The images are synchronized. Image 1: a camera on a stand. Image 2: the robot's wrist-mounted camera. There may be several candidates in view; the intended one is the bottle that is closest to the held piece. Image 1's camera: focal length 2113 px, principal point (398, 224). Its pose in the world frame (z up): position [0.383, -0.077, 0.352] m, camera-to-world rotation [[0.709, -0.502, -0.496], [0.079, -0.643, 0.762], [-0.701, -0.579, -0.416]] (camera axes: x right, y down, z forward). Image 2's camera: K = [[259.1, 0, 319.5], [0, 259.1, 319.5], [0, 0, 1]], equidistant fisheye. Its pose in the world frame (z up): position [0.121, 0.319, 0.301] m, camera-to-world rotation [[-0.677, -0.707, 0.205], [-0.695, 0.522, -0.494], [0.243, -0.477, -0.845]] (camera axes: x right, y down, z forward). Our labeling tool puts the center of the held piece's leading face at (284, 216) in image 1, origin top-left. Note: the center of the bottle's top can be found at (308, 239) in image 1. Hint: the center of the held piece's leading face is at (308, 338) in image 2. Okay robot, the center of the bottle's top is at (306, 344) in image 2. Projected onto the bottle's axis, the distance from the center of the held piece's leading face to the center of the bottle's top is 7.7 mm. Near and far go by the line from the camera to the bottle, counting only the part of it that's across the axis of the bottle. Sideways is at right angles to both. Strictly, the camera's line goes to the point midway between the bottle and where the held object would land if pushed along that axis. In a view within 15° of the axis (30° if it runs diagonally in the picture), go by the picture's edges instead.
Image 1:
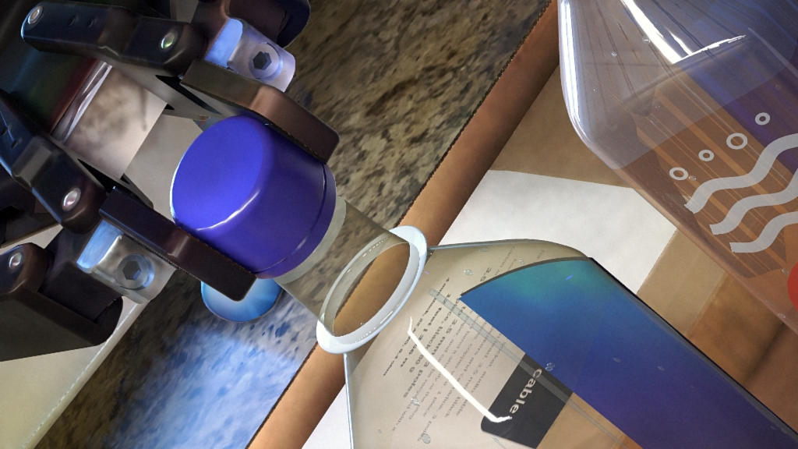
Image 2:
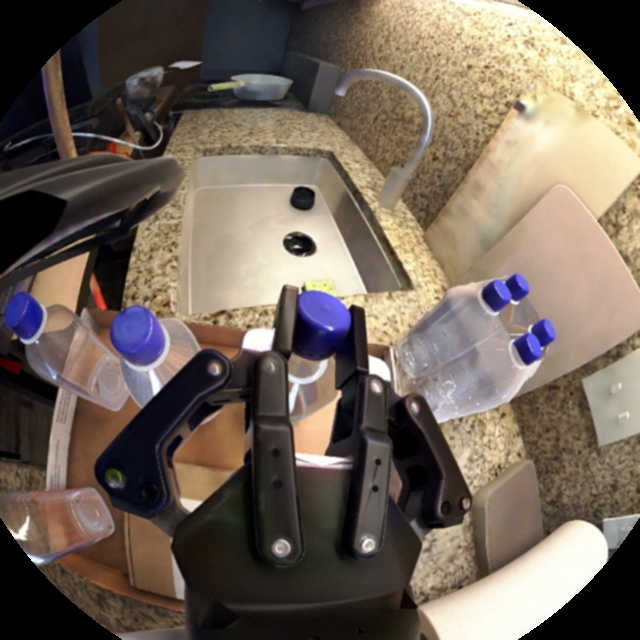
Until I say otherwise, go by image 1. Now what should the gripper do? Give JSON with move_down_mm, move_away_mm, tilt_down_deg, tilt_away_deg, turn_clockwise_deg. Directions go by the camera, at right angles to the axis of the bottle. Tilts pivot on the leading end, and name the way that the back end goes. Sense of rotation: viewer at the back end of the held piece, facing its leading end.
{"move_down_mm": 0.5, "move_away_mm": -0.1, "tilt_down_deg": -5, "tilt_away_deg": 19, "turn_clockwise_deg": 0}
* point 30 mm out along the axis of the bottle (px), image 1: (204, 155)
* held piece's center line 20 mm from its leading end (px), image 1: (222, 177)
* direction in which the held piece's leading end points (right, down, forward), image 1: [0.60, 0.40, 0.69]
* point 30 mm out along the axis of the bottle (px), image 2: (320, 317)
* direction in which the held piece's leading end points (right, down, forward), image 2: [-0.37, 0.70, 0.61]
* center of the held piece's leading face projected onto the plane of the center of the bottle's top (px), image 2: (306, 344)
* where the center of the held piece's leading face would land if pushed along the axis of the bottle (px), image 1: (310, 237)
